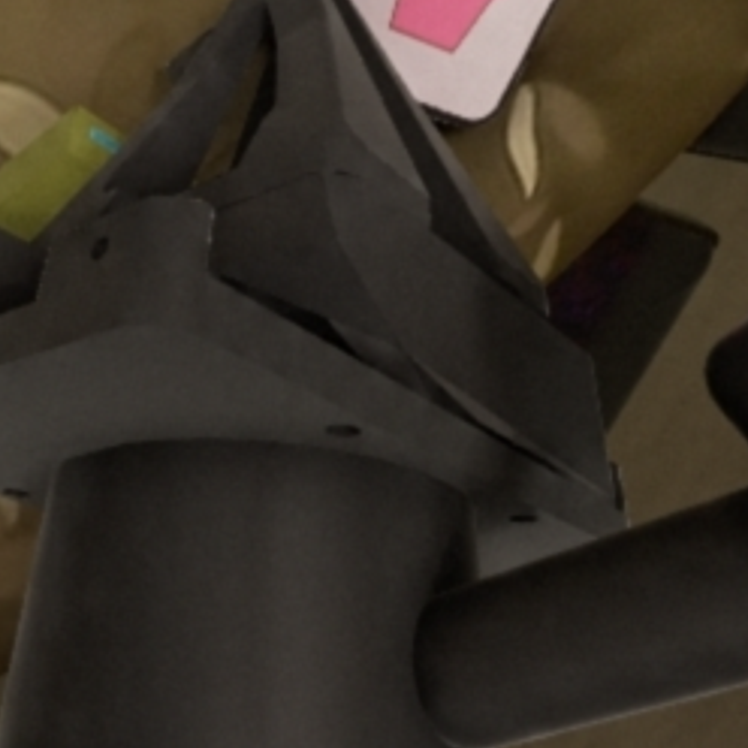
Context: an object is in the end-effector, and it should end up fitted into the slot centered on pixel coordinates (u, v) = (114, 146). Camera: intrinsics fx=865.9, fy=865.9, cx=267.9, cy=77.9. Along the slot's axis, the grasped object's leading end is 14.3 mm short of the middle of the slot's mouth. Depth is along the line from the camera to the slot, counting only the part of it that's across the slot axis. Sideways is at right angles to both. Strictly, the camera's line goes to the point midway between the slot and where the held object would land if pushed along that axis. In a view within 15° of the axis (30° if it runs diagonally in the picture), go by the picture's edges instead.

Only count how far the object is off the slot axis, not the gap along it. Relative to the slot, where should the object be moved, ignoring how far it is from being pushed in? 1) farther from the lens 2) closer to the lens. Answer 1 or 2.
2
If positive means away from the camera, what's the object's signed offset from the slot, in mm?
+12.5 mm
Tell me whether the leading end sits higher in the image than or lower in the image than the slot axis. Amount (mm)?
3.3 mm higher
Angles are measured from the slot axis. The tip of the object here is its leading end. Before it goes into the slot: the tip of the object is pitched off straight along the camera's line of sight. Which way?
Toward the lens
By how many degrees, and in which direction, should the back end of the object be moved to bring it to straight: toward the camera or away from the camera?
7°, toward the camera
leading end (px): (173,82)
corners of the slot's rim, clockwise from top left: (94,128), (135,155), (134,164), (93,137)
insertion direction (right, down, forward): [-0.73, 0.53, 0.43]
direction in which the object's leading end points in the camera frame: [-0.76, 0.57, 0.32]
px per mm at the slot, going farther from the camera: 2.8
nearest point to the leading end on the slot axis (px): (158,113)
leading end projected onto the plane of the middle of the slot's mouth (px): (131,115)
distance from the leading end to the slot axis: 12.9 mm
